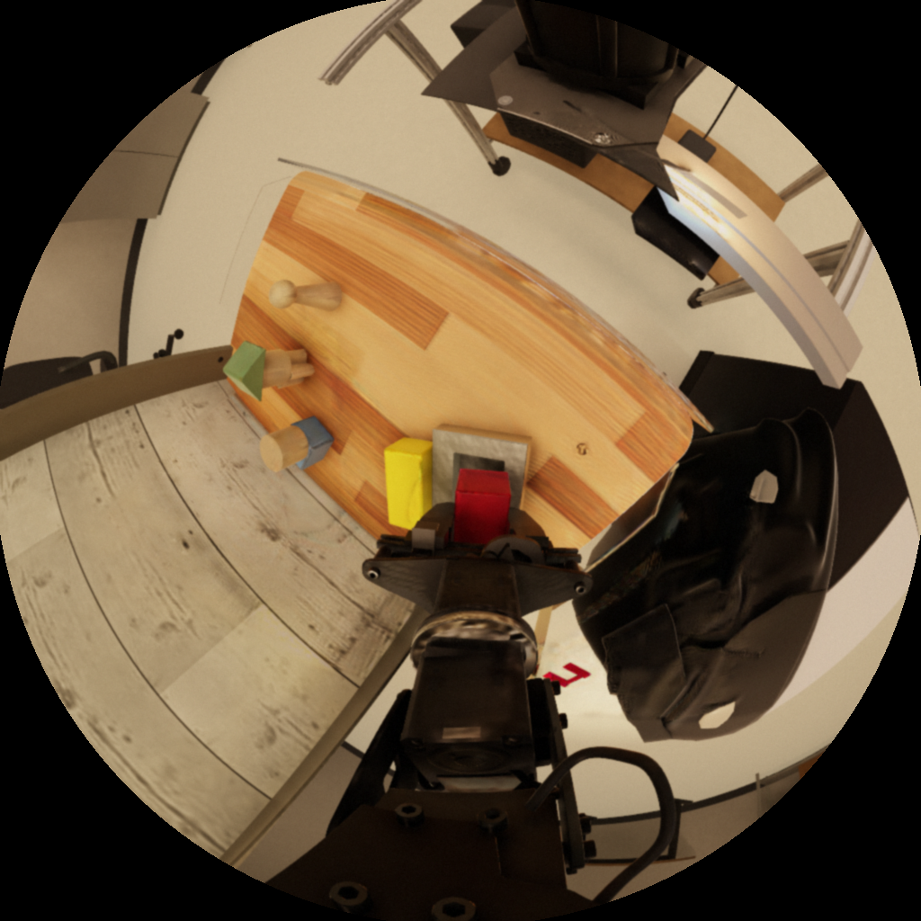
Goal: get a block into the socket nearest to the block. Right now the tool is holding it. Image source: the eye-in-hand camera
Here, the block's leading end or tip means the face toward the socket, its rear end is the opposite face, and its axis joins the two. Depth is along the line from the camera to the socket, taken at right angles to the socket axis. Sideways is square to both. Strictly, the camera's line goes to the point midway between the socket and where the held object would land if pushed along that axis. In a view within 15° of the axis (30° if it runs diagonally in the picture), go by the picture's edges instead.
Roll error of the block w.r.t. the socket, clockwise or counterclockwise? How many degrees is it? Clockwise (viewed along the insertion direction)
0°
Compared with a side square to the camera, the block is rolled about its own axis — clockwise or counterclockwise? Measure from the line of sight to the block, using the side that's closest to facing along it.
clockwise
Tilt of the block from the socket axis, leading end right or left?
left
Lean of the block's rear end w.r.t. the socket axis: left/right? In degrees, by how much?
right, 14°
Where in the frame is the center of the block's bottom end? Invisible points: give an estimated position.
[480, 513]
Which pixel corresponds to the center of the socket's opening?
[475, 502]
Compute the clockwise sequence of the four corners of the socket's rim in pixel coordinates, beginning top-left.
[453, 452], [505, 461], [495, 547], [450, 536]
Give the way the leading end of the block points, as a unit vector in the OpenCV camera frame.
[0.08, -0.37, 0.93]
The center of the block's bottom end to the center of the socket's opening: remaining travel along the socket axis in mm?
9.5 mm
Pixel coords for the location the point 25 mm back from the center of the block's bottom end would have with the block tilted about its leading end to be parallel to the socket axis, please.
[467, 534]
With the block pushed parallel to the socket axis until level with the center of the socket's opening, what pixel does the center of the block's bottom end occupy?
[484, 506]
